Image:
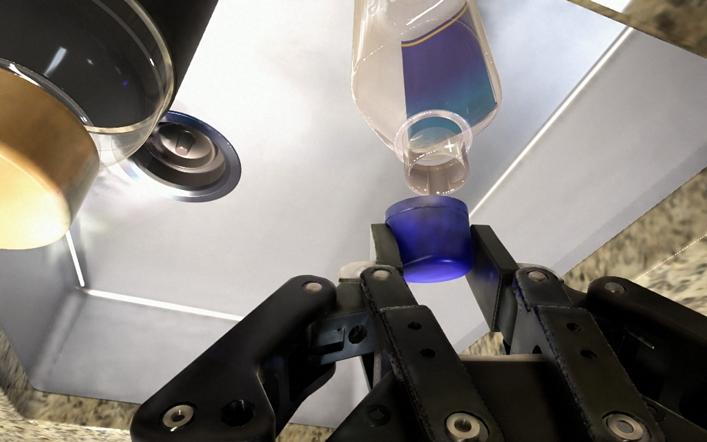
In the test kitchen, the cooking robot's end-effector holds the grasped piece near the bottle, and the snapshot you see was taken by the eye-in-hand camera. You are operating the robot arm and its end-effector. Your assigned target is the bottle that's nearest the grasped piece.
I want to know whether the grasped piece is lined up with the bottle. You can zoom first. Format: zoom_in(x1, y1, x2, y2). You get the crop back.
zoom_in(300, 90, 500, 290)
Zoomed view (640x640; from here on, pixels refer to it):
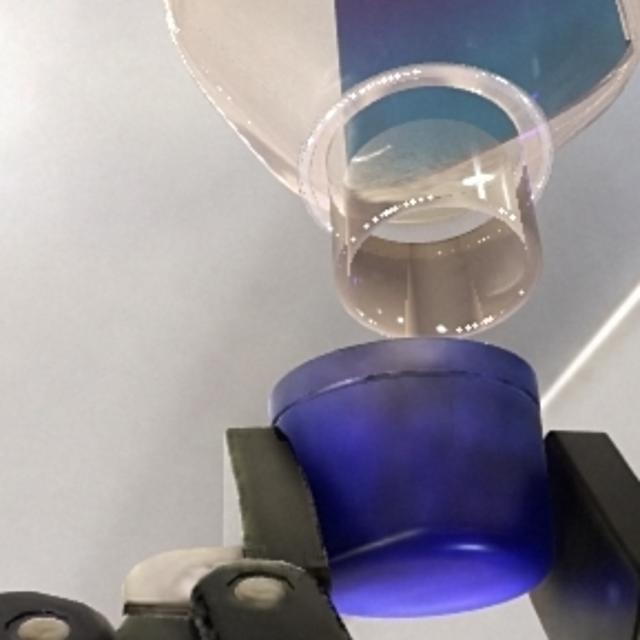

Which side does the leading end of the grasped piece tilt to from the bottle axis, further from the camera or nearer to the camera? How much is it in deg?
Nearer, 17°

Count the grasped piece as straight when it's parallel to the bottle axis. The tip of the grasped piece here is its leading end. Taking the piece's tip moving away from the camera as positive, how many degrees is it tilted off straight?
-17°

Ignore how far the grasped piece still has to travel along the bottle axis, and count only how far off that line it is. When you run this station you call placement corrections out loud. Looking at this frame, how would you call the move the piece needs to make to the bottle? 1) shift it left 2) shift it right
2

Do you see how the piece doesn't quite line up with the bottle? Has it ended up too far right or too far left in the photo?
It's ended up too far left.

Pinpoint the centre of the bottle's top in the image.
[438, 272]

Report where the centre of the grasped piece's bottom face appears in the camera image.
[401, 393]

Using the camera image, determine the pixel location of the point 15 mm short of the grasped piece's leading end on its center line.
[412, 516]

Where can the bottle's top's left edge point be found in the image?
[334, 285]

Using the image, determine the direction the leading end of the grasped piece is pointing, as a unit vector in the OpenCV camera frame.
[-0.02, -0.92, 0.39]

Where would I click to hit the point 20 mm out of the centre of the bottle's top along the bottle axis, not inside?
[454, 396]

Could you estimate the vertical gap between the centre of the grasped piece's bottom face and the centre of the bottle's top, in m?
0.0181 m

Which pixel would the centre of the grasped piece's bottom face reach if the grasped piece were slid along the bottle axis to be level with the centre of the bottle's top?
[390, 282]

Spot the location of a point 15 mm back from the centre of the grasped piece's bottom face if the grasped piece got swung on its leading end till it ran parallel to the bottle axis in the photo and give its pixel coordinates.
[411, 498]
